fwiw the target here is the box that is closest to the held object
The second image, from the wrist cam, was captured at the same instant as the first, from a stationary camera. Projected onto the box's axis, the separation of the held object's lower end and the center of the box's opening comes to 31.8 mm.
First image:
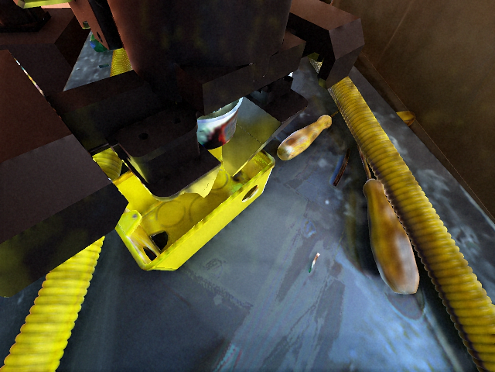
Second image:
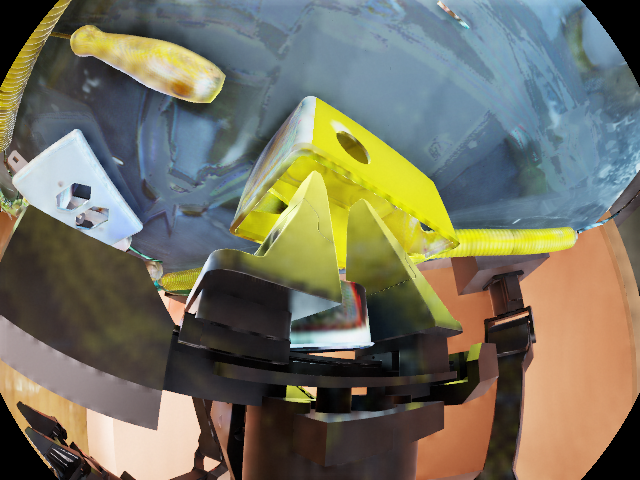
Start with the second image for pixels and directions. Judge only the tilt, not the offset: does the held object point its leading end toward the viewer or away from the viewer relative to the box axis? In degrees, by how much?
Away, 0.6 degrees
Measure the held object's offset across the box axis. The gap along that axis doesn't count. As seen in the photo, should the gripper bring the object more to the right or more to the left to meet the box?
It should bring it more to the right.
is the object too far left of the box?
yes
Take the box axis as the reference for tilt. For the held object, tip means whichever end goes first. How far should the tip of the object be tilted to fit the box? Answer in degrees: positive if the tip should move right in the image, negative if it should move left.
+3.2°
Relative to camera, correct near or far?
Far
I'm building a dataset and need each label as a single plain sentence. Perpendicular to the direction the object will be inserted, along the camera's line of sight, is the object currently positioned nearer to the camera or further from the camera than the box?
It is positioned nearer to the camera.
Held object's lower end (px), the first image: (204, 124)
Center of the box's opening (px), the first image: (191, 175)
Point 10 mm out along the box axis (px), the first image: (188, 167)
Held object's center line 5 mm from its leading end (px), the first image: (202, 118)
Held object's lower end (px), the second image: (319, 295)
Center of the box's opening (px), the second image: (355, 239)
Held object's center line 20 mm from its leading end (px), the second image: (321, 344)
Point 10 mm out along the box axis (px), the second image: (356, 257)
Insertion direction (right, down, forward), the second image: [0.01, -0.88, 0.48]
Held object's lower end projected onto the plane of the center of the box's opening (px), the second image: (319, 229)
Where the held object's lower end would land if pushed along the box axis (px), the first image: (211, 157)
